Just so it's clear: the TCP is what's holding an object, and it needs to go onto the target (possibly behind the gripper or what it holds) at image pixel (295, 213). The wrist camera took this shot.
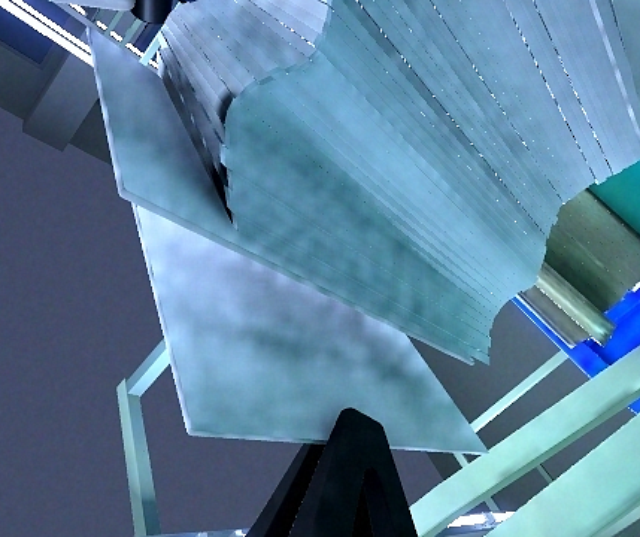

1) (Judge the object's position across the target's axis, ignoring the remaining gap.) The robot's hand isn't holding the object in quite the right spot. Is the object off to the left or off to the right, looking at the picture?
It's off to the right.

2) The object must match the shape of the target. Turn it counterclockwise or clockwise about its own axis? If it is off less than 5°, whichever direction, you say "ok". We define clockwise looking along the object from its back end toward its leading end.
ok

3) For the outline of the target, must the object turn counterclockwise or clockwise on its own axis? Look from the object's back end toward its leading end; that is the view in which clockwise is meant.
Counterclockwise

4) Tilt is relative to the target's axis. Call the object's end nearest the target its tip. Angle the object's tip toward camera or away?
away

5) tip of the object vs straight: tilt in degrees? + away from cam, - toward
-2°
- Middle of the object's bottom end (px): (324,317)
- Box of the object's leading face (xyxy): [122, 153, 490, 452]
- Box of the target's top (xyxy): [84, 28, 473, 367]
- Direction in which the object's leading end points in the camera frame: [0.66, -0.70, -0.29]
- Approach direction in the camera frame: [0.66, -0.70, -0.27]
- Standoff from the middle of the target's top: 0.023 m
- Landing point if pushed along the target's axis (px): (365,276)
